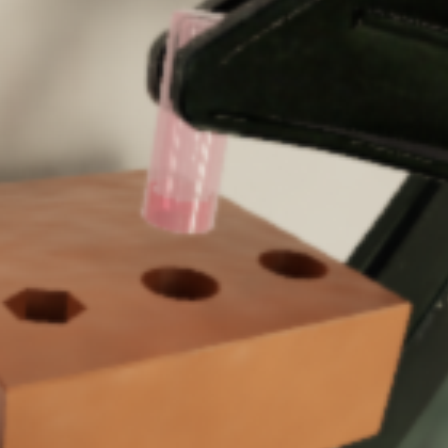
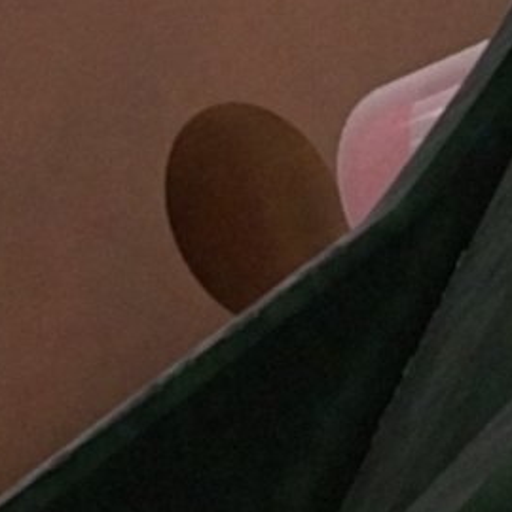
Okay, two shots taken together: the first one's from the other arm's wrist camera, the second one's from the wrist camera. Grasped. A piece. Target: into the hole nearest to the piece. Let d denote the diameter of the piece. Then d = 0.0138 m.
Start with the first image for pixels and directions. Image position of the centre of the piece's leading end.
(177, 220)

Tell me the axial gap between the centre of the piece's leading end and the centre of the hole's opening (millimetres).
11.1 mm

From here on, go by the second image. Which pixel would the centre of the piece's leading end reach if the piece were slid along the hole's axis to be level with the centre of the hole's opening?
(303, 244)

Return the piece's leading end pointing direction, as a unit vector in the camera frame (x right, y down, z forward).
[-0.64, 0.27, 0.72]

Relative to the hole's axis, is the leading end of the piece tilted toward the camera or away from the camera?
Away

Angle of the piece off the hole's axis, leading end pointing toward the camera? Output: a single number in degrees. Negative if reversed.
-3.3

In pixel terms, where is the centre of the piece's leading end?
(423, 193)

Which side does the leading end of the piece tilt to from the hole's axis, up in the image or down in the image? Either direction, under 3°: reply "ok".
ok

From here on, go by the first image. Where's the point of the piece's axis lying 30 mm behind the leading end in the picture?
(201, 63)

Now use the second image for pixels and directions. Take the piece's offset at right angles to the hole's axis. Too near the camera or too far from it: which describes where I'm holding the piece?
Too far from it.

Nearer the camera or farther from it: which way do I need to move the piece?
Nearer the camera.

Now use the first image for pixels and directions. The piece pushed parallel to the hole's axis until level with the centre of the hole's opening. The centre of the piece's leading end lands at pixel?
(171, 274)

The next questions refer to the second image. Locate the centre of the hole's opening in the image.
(260, 213)

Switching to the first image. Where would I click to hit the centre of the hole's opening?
(180, 283)

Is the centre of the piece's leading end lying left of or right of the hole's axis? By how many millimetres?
Left, 1.9 mm

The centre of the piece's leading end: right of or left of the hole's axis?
Left
